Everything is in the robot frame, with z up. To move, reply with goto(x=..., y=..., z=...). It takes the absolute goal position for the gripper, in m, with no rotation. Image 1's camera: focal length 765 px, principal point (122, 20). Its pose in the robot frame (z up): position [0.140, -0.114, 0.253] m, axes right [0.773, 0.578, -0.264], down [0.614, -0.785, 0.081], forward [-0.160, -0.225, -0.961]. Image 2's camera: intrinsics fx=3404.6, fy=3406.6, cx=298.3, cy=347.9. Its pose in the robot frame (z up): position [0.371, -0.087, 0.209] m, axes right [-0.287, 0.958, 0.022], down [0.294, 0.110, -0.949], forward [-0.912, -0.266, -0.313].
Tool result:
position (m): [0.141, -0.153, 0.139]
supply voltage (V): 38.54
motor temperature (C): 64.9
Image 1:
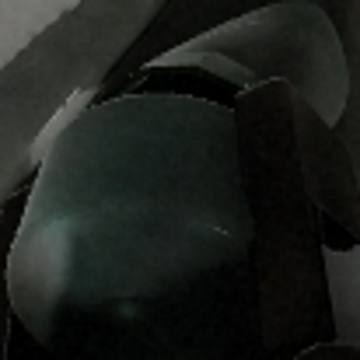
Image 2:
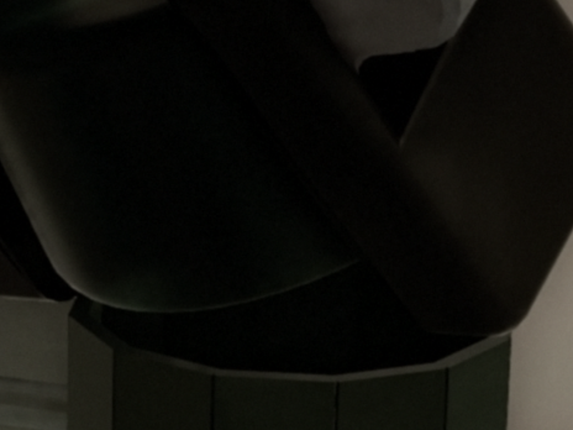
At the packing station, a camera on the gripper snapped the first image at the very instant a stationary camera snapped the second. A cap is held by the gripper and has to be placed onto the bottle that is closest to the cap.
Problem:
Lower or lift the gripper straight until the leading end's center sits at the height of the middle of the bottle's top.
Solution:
goto(x=0.141, y=-0.153, z=0.129)
